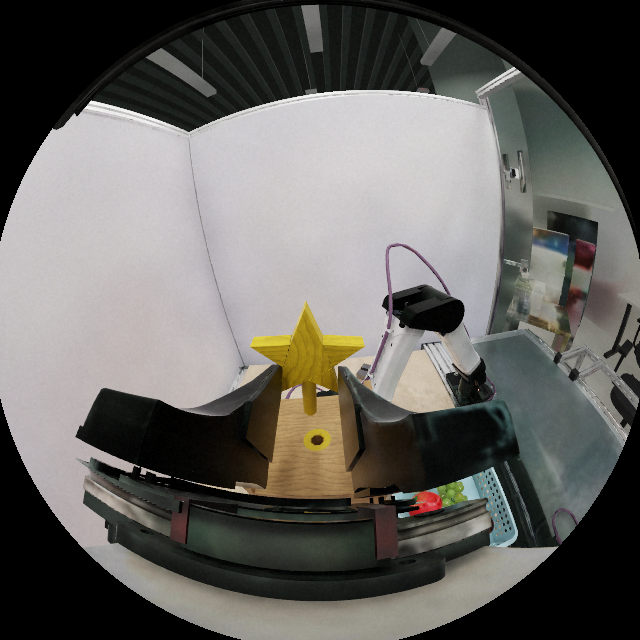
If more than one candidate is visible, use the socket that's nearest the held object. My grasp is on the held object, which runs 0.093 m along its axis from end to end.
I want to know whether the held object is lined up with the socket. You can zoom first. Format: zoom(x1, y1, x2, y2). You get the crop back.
zoom(260, 360, 360, 460)
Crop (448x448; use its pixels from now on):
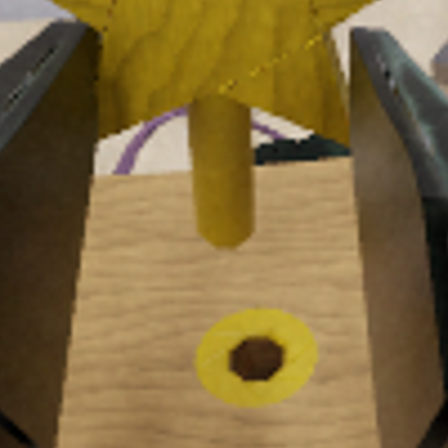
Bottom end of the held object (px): (226, 232)
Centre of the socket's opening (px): (255, 356)
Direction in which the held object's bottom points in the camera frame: [0.01, 0.87, 0.49]
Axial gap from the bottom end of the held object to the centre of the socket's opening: 0.0337 m
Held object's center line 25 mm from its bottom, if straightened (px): (200, 133)
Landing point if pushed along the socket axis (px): (255, 338)

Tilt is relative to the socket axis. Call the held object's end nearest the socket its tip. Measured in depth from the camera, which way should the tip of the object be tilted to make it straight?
Toward the camera

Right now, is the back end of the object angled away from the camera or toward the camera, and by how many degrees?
Toward the camera, 4.9 degrees

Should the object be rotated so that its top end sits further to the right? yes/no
no

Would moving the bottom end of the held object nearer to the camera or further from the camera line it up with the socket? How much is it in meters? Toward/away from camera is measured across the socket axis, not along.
0.0044 m nearer

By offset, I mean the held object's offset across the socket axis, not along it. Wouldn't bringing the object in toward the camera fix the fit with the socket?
Yes
